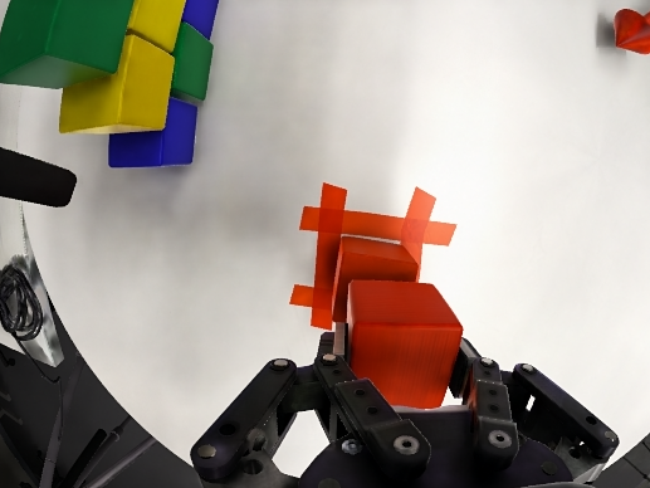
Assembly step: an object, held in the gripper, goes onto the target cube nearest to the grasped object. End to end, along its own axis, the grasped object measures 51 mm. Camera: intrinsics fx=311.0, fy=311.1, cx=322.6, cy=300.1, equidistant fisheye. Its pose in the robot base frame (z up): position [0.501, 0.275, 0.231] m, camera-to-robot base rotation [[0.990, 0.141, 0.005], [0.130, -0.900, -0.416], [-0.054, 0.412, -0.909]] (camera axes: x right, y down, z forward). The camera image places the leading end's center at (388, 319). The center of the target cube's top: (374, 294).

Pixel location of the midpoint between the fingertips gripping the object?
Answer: (392, 338)
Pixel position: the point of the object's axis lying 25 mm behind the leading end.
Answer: (394, 342)
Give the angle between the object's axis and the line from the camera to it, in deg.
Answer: 30
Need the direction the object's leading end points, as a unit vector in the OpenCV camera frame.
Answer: [0.06, -0.42, 0.91]
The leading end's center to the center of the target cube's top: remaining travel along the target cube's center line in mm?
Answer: 19.1 mm
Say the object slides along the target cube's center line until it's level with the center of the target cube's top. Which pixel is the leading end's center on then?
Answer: (384, 306)
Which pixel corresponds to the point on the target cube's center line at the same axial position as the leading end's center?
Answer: (377, 308)
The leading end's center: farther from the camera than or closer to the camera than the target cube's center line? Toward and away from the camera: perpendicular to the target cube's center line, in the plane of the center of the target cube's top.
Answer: farther
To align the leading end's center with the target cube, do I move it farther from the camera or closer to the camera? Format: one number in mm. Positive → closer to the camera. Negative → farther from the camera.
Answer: 9.4
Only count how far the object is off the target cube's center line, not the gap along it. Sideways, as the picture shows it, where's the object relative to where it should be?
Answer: Too far right
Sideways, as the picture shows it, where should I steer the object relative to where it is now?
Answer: Further left
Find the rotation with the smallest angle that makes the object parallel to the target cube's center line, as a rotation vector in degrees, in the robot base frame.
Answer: [-1, 0, 0]
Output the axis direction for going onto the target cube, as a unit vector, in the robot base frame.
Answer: [0.00, 0.00, -1.00]
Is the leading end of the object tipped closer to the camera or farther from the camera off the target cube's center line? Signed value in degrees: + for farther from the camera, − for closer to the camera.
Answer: 0
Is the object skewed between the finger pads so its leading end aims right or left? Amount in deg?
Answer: 0°
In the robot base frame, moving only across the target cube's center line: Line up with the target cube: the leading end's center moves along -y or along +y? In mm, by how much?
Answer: 6.6 mm +y
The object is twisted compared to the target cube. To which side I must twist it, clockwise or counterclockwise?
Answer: Clockwise
